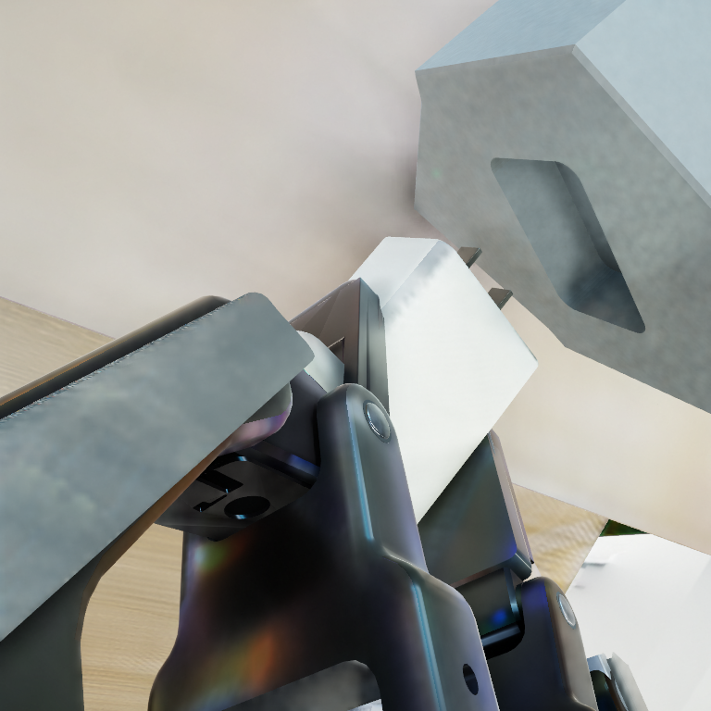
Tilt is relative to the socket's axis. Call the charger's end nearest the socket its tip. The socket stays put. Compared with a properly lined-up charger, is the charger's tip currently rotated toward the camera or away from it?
The tip is rotated 5° away from the camera.

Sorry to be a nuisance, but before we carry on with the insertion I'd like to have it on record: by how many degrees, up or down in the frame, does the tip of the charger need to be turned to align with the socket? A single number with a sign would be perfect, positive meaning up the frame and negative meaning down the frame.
-9°

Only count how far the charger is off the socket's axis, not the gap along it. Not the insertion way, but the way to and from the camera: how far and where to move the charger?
16.1 mm closer to the camera

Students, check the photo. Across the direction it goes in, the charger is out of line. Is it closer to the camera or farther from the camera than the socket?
Farther

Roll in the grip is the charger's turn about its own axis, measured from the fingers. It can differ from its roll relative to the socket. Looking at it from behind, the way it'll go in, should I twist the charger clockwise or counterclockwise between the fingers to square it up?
counterclockwise

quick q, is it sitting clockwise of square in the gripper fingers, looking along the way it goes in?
yes

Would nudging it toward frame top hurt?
Yes
